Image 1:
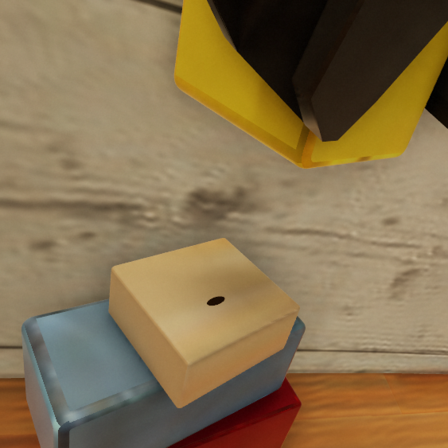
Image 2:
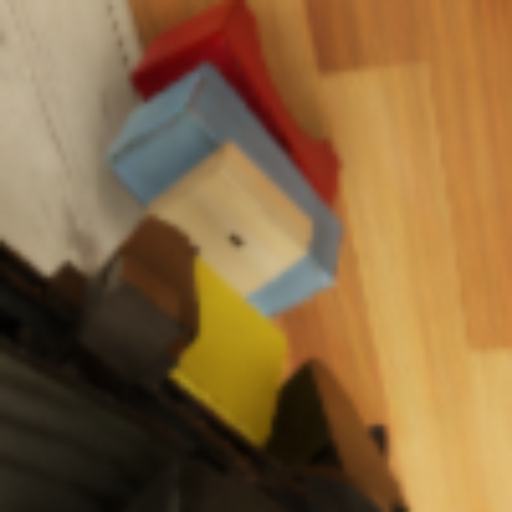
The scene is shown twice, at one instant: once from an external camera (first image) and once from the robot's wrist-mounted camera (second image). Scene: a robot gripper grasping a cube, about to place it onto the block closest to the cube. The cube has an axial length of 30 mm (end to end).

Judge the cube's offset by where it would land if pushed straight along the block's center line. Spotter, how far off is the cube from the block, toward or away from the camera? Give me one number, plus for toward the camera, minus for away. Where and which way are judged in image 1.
+1.7 mm
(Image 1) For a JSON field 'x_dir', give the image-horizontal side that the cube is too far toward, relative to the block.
right
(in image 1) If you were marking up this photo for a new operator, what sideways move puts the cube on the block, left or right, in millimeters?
Left, 7.0 mm
